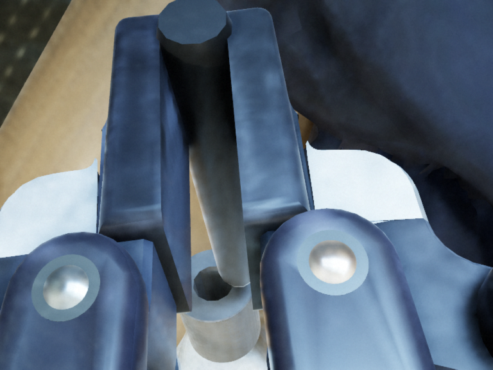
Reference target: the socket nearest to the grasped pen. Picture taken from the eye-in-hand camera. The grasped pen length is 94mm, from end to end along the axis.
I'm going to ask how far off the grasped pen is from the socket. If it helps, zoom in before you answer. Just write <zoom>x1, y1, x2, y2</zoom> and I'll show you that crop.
<zoom>160, 160, 330, 330</zoom>
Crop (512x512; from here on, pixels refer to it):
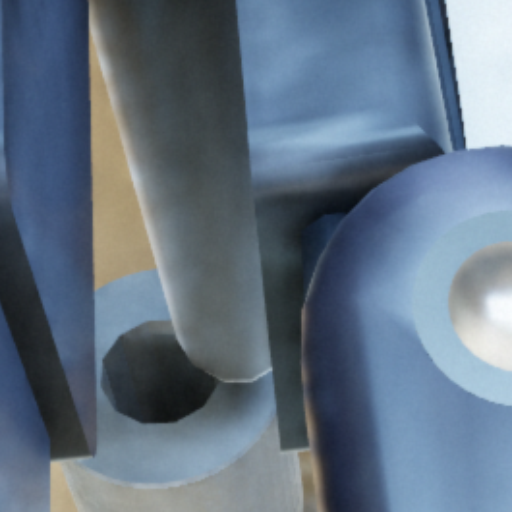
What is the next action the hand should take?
Swing the grasped pen's rear end 11 deg further from the camera, pivoting on its leading end. Shift the grasped pen 8.0 mm to the left and 3.1 mm further from the camera. Then push it straight in.
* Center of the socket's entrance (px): (160, 370)
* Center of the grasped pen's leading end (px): (238, 338)
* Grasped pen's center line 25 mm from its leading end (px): (218, 229)
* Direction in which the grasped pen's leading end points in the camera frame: [0.05, 0.49, 0.87]
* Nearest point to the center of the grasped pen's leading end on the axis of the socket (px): (150, 329)
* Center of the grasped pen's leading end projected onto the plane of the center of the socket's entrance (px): (245, 379)
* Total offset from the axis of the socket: 8.6 mm
